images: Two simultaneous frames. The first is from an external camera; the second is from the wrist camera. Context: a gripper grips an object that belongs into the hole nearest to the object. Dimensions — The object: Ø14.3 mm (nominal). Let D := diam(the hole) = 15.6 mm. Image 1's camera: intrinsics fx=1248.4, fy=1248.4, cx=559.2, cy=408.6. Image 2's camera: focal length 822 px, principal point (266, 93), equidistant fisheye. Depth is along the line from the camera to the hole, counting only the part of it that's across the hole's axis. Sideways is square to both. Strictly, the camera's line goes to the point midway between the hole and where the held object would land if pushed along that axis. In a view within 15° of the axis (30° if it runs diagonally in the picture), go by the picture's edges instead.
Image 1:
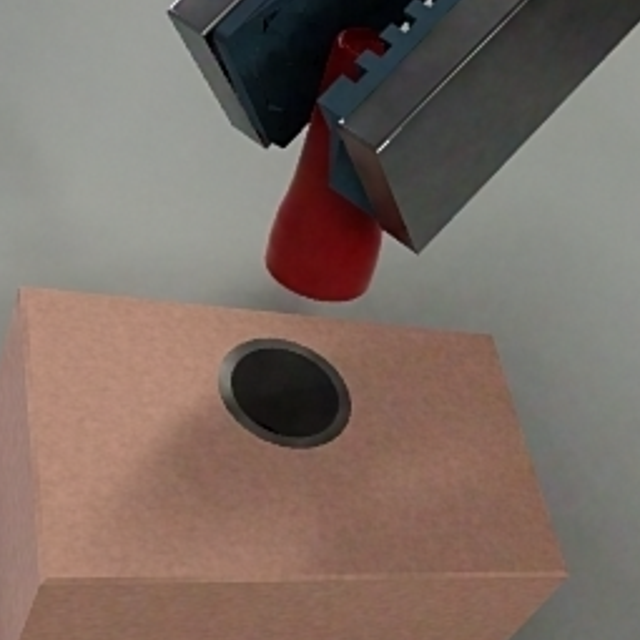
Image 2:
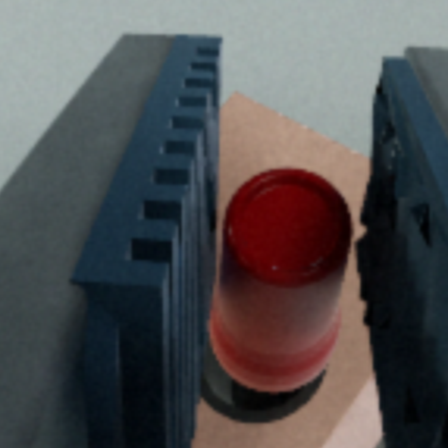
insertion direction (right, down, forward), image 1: [-0.47, 0.58, 0.66]
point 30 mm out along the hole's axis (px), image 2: (201, 273)
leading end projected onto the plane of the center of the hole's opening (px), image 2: (298, 374)
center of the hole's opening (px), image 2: (258, 355)

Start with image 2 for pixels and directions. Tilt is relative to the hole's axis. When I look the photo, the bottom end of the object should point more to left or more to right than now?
right

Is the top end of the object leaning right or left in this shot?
Right.
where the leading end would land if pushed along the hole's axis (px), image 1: (273, 356)
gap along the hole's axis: 19 mm
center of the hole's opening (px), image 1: (286, 391)
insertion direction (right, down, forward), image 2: [0.18, 0.56, 0.81]
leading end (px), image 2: (273, 331)

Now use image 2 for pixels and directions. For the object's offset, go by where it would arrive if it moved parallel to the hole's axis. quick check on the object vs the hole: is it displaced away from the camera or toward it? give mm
toward the camera, 5 mm

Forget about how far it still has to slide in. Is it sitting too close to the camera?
Yes
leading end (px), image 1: (318, 270)
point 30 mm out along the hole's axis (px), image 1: (363, 248)
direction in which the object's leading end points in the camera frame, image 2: [-0.03, 0.52, 0.85]

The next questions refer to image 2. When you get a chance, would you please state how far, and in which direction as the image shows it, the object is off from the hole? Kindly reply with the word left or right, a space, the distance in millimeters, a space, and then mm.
right 3 mm

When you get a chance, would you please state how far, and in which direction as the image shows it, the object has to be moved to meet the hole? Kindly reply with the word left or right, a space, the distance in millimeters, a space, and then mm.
left 3 mm

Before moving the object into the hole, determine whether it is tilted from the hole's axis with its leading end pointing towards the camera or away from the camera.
away

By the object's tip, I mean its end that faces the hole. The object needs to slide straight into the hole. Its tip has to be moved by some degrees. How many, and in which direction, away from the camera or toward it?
9.1 degrees, toward the camera.

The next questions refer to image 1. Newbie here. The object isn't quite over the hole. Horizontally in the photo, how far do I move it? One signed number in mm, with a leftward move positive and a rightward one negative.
-4 mm

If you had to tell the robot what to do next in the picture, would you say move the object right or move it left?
I'd say move it right.

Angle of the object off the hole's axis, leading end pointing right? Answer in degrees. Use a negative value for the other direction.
9.8
